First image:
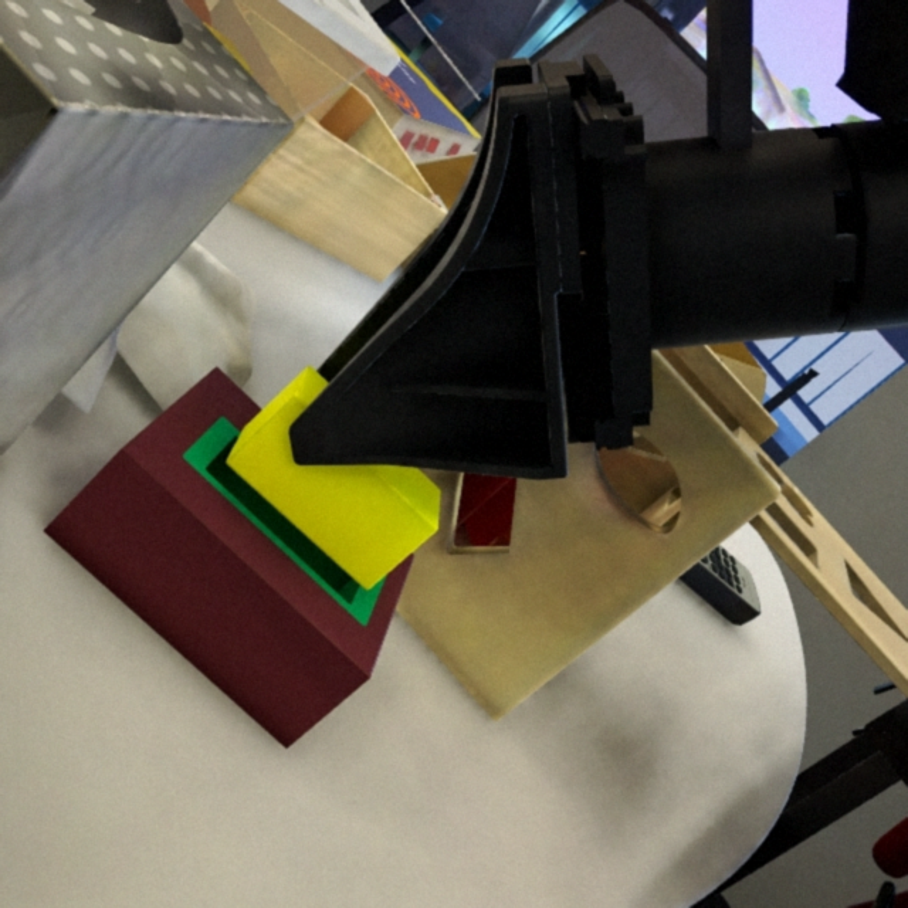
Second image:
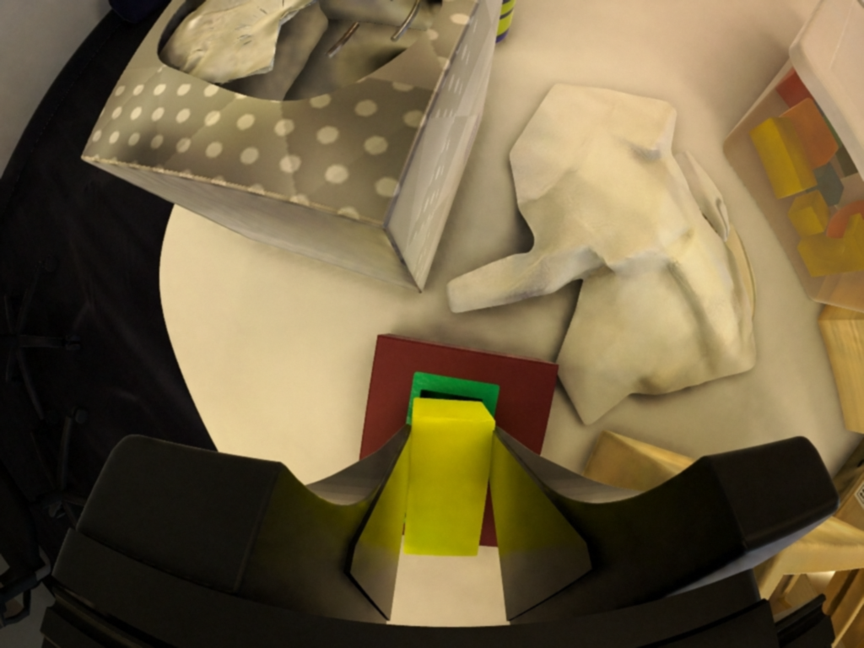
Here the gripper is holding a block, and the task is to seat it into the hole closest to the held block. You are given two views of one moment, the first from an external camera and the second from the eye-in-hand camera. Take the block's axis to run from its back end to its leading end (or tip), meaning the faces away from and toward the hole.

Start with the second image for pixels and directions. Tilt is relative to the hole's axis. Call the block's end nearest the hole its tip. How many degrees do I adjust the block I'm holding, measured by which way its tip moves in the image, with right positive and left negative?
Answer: 3°

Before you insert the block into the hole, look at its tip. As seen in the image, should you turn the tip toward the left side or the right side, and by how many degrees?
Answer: The right side, 3 degrees

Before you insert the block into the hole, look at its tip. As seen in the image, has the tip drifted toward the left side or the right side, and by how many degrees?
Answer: The left side, 3 degrees

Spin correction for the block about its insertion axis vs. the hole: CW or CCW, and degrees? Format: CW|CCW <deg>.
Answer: CW 5

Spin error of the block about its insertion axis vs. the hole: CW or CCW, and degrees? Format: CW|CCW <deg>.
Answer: CCW 5

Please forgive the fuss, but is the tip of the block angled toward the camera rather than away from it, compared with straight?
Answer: Yes

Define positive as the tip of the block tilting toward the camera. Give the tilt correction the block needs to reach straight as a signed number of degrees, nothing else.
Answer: -2

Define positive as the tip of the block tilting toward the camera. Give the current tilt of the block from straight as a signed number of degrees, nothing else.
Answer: 2
